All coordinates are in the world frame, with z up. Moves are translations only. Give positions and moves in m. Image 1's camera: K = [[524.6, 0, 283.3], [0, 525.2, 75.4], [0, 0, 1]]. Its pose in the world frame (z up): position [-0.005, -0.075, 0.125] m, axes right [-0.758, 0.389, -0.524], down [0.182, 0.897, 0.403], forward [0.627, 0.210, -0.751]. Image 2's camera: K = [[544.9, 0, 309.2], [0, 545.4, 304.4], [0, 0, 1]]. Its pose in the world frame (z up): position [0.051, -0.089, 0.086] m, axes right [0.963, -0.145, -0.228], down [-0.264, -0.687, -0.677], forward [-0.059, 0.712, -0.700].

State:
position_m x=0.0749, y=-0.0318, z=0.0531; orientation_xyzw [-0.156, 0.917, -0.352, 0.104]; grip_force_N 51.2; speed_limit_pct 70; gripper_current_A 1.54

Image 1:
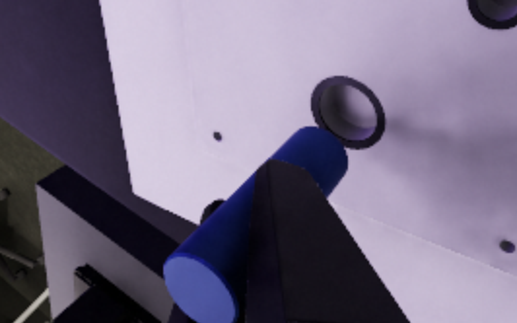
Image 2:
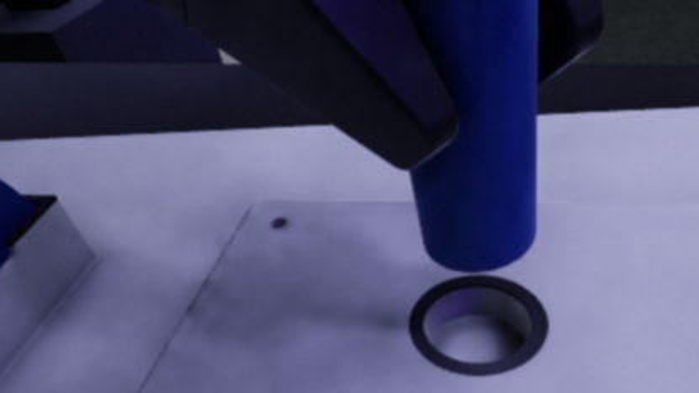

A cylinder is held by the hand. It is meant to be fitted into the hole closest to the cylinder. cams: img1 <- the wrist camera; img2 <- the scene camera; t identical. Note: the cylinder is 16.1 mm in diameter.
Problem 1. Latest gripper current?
1.54 A
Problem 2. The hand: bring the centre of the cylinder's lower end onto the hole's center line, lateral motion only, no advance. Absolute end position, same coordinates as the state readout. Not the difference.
x=0.0731, y=-0.0351, z=0.0531
